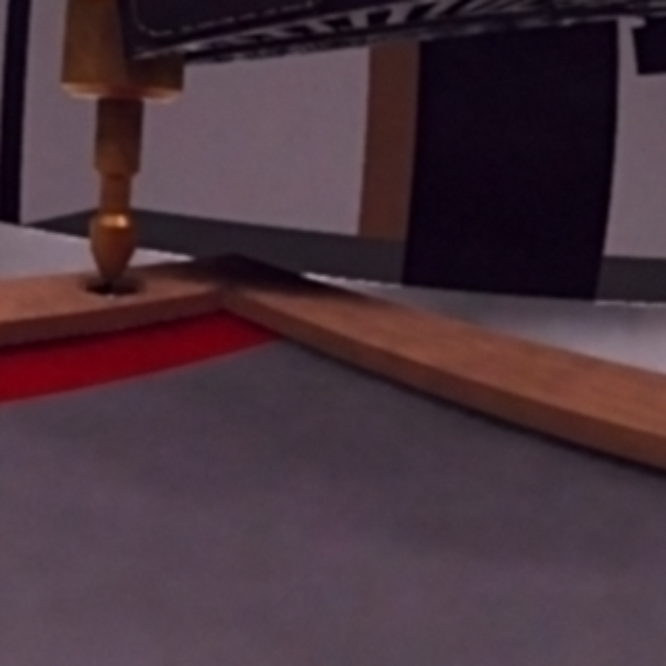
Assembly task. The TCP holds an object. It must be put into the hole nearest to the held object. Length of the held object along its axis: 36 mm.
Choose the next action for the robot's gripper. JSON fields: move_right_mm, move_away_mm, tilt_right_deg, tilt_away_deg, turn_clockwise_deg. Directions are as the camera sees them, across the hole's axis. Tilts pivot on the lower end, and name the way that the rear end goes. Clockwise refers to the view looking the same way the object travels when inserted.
{"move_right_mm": 0.1, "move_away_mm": 0.0, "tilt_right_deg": 0, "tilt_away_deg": -1, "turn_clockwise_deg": 0}
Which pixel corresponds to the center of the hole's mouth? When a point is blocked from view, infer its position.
x=111, y=285
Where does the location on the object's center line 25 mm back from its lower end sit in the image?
x=121, y=86
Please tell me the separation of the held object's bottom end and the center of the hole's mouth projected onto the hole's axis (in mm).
0.9 mm
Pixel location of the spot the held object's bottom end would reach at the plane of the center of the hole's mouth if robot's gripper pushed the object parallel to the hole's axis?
x=110, y=285
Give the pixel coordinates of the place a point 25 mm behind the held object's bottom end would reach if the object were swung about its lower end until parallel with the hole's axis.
x=120, y=86
